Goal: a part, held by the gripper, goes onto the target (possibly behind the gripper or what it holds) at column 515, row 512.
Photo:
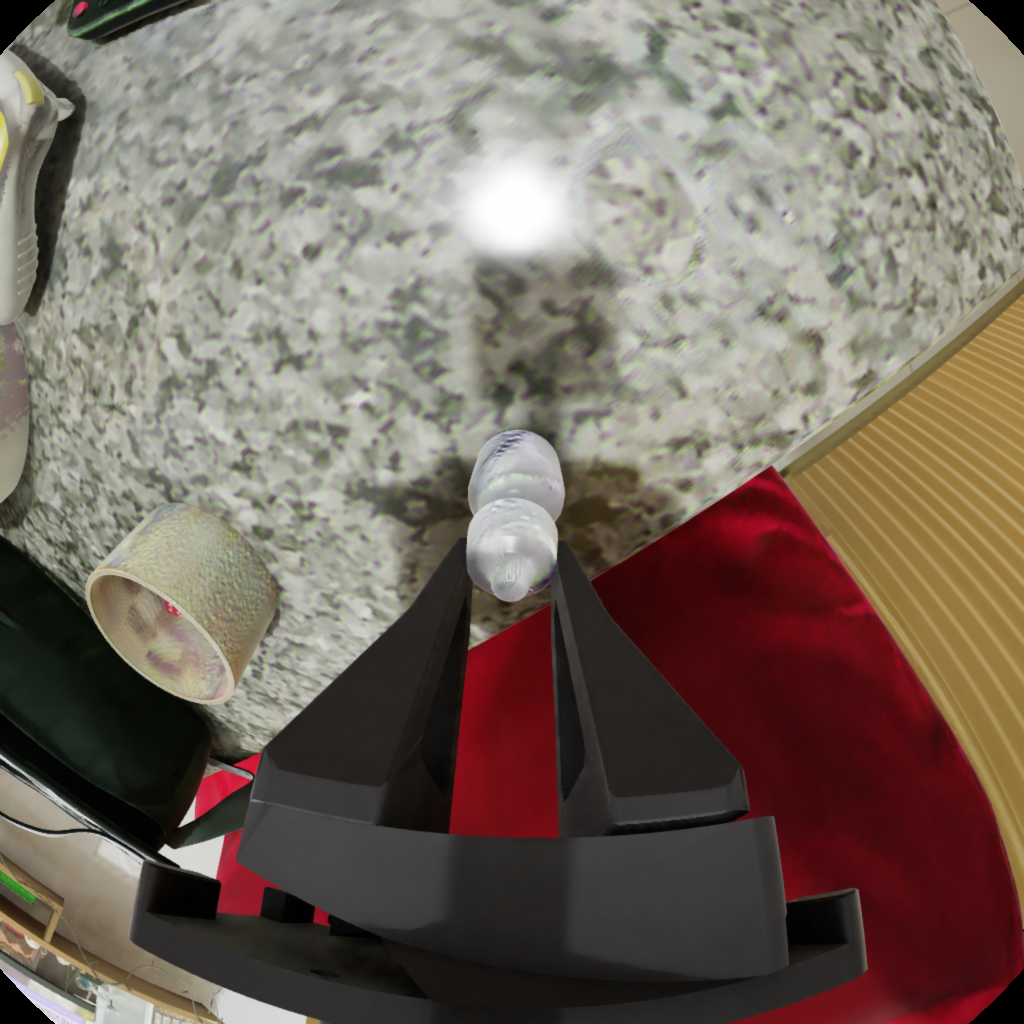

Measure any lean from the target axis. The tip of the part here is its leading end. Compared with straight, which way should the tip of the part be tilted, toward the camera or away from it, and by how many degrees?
Away from the camera, 3.2°
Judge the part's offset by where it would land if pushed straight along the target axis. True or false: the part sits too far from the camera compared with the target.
False
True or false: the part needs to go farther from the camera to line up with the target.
True
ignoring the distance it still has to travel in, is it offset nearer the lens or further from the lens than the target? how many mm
nearer the lens, 4 mm
